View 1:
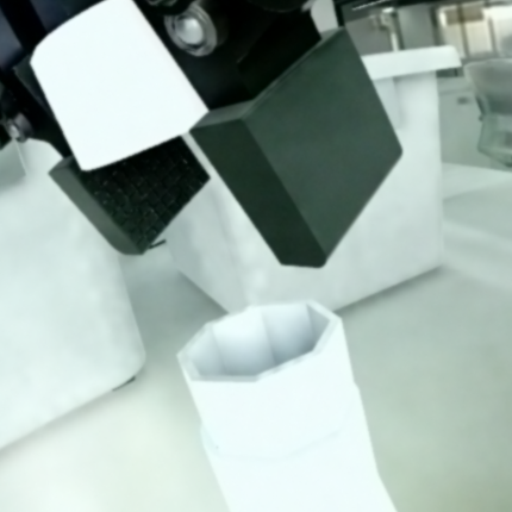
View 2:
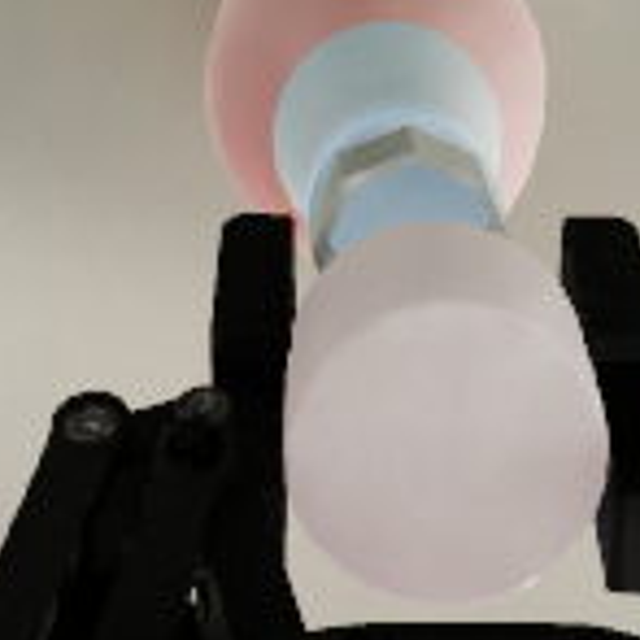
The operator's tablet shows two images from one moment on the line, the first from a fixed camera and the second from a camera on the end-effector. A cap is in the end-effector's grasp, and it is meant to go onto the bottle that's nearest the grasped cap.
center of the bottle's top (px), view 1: x=256, y=336
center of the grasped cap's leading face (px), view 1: x=191, y=115
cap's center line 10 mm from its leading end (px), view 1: x=161, y=44
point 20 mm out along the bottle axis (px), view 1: x=219, y=204
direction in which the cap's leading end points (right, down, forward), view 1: [0.31, 0.75, 0.58]
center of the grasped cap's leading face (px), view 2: x=435, y=363
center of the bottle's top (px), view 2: x=413, y=254
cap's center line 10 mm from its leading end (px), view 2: x=441, y=420
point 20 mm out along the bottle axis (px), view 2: x=426, y=313
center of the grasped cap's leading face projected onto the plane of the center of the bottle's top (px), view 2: x=411, y=257
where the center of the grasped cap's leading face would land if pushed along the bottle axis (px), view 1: x=253, y=337
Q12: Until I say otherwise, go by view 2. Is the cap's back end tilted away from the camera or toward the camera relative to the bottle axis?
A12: away
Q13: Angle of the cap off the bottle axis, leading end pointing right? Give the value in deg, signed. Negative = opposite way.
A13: +3
